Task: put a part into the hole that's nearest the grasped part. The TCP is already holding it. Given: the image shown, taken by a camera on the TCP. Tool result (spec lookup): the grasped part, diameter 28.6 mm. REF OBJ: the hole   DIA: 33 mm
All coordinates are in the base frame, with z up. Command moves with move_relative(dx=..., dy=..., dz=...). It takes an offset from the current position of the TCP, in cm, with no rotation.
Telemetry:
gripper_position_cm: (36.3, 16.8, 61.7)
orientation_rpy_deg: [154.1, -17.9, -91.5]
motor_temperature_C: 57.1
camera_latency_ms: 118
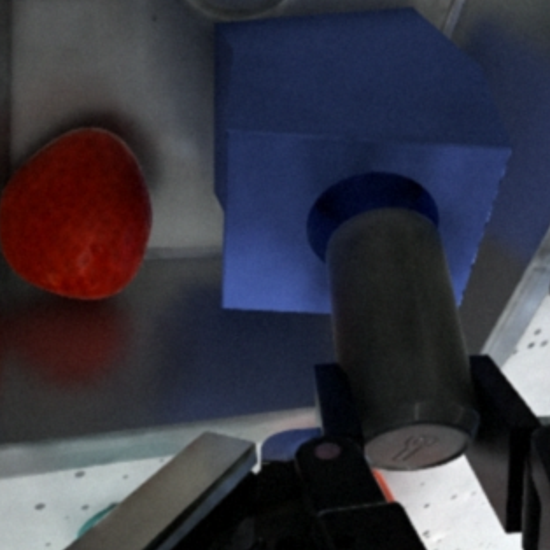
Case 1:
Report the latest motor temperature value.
57.1 C
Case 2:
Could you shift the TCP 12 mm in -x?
move_relative(dx=-1.2, dy=0.0, dz=0.0)
